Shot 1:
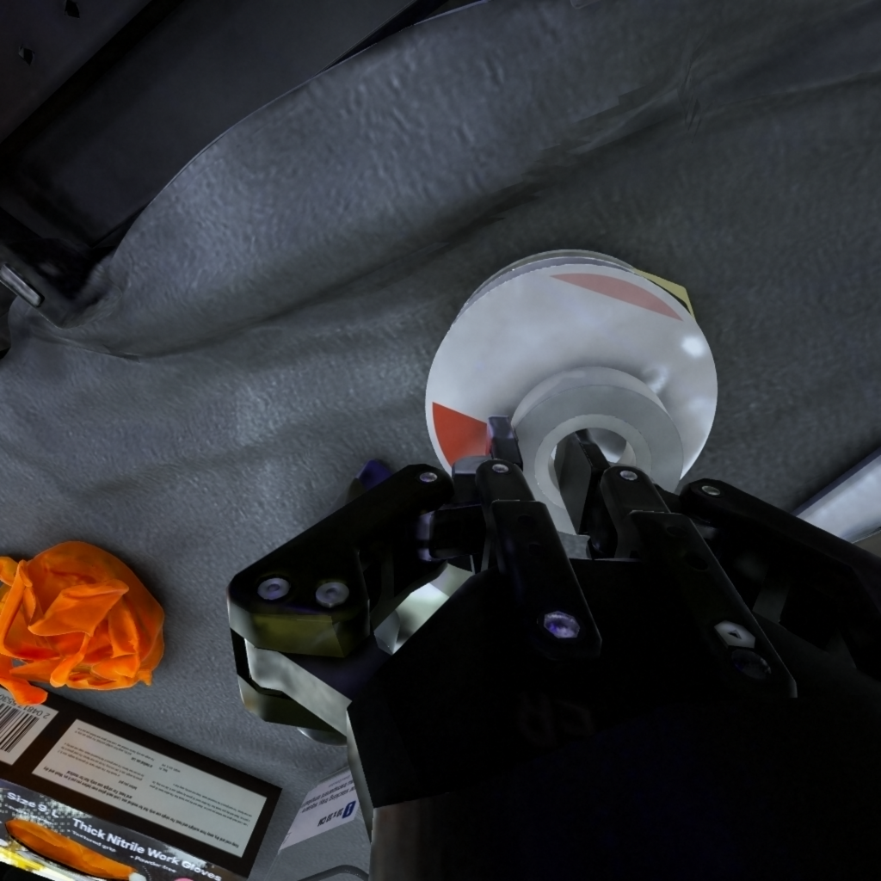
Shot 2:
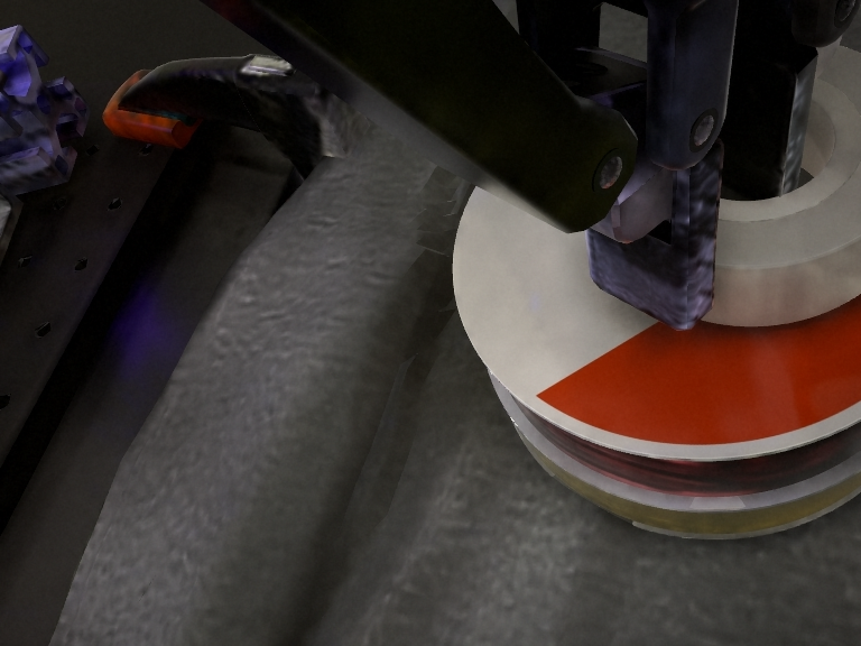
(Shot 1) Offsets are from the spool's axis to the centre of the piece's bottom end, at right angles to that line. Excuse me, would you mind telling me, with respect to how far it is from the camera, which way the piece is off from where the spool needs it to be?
Too far from the camera
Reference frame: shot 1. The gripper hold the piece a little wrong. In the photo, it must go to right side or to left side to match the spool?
Left side
